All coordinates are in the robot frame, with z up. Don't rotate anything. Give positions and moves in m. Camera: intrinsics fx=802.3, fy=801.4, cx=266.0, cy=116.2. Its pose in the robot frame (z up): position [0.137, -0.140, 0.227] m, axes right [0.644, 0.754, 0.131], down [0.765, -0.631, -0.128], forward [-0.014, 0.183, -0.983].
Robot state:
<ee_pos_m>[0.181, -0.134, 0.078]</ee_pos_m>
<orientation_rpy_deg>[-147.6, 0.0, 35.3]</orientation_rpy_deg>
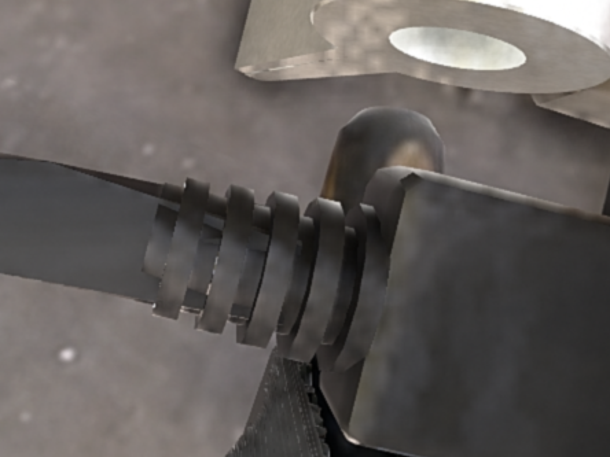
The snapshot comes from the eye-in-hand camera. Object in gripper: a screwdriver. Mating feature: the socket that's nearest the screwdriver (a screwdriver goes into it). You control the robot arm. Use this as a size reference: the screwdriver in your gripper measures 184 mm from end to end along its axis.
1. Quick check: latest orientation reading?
[-147.6, 0.0, 35.3]

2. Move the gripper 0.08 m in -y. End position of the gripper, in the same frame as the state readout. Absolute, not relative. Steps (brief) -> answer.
Now at [0.181, -0.134, 0.078]
Move by [0.000, -0.080, 0.000]
x: 0.181 + 0.000 = 0.181
y: -0.134 - 0.080 = -0.214
z: 0.078 + 0.000 = 0.078
Answer: [0.181, -0.214, 0.078]

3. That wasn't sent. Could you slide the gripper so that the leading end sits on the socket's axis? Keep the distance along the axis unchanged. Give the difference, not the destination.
[0.006, 0.004, 0.006]
